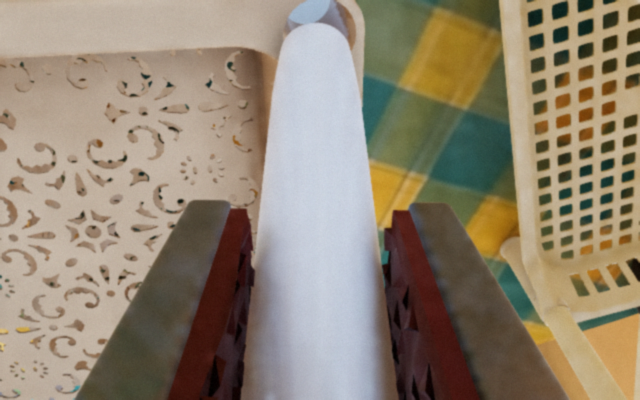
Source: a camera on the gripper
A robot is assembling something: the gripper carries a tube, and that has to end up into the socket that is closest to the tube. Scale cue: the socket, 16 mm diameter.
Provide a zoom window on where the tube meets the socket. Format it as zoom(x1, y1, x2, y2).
zoom(210, 0, 550, 340)
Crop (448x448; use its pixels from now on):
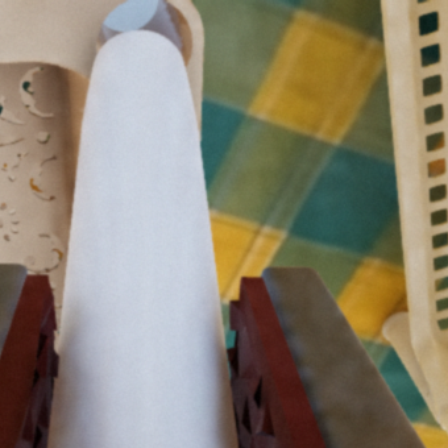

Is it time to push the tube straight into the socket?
Not yet. Tilt the tube's tail end 8° right and 6° to the near side, pivoting on its leading end. Shift the tube 2.3 mm right and 1.6 mm to the near side. Then guide it straight in.

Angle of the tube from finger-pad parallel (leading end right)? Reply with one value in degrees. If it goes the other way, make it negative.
0

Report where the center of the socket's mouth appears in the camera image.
(144, 46)

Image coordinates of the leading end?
(139, 72)

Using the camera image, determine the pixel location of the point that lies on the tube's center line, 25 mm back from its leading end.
(139, 158)

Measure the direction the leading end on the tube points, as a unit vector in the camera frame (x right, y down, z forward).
[-0.01, -0.67, 0.74]

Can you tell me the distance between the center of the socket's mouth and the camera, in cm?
13.3 cm

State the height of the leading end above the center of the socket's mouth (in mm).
6.1

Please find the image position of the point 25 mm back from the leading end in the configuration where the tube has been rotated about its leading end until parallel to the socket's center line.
(159, 136)

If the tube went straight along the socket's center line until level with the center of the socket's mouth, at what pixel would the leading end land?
(135, 60)
